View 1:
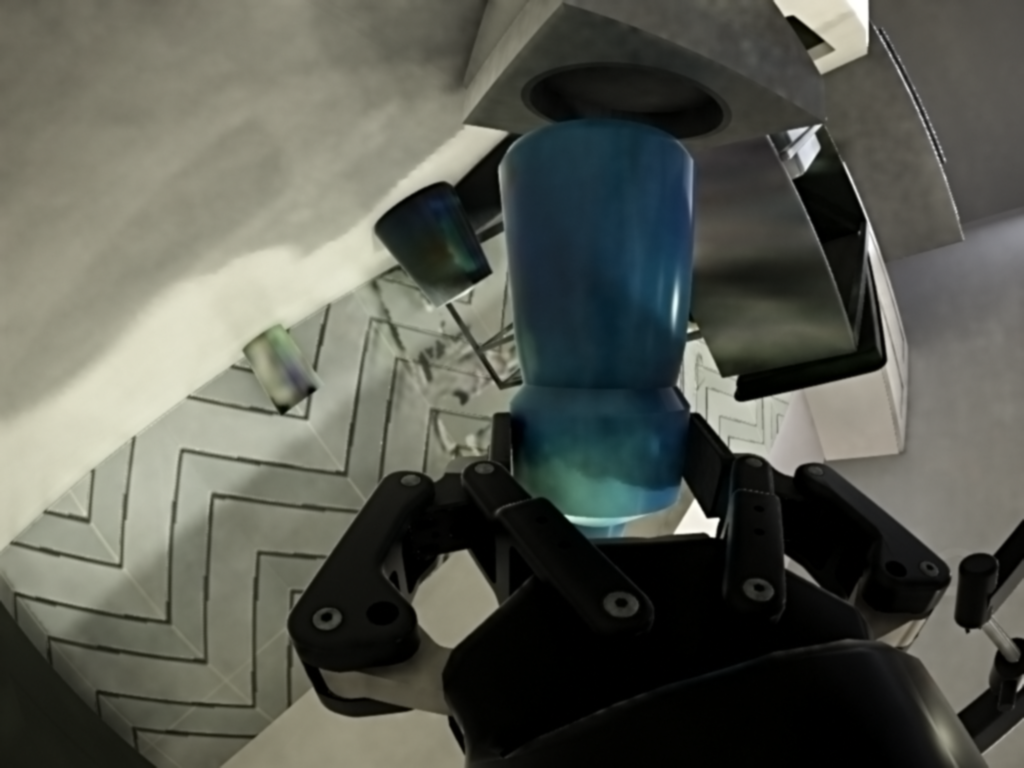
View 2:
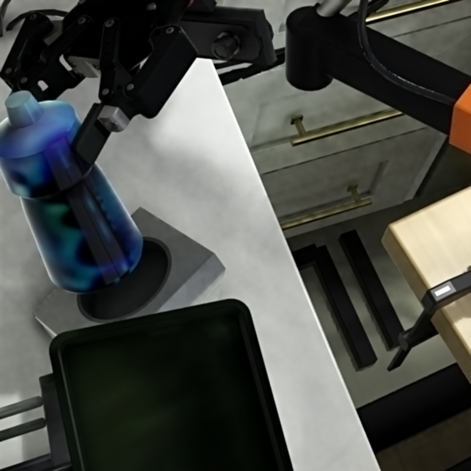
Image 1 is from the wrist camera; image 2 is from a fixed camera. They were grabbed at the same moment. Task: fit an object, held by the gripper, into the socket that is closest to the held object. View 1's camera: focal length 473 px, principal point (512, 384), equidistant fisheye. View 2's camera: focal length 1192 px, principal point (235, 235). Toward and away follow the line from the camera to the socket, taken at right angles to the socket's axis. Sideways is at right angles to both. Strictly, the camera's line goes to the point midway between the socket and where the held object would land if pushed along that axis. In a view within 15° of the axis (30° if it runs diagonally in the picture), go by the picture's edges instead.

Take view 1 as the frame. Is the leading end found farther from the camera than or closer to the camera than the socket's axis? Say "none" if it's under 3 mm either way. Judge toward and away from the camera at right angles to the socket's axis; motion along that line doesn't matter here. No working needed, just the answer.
none
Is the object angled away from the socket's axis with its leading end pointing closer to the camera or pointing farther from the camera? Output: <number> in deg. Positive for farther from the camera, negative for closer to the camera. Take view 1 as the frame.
8
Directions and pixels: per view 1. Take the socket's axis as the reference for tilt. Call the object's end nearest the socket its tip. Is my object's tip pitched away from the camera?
Yes.
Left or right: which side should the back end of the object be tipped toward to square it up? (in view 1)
Left
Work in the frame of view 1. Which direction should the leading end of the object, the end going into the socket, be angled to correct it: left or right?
right
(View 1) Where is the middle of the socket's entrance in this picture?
(626, 109)
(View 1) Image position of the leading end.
(597, 159)
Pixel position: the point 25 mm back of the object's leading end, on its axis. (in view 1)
(599, 222)
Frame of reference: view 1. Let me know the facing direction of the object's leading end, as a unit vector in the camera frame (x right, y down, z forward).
[0.00, -1.00, -0.07]
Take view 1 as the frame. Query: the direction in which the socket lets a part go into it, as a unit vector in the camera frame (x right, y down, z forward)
[0.10, -0.97, -0.22]
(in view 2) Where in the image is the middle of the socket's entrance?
(123, 278)
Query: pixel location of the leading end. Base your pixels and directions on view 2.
(98, 260)
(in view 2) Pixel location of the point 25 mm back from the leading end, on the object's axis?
(85, 235)
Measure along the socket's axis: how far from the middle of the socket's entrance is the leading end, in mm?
21.9 mm
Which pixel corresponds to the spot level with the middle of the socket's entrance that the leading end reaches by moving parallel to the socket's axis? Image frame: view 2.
(113, 279)
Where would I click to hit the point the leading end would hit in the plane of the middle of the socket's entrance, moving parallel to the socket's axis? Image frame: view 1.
(601, 106)
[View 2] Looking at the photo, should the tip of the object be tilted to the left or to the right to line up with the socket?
To the right.
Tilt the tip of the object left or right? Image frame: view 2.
Right
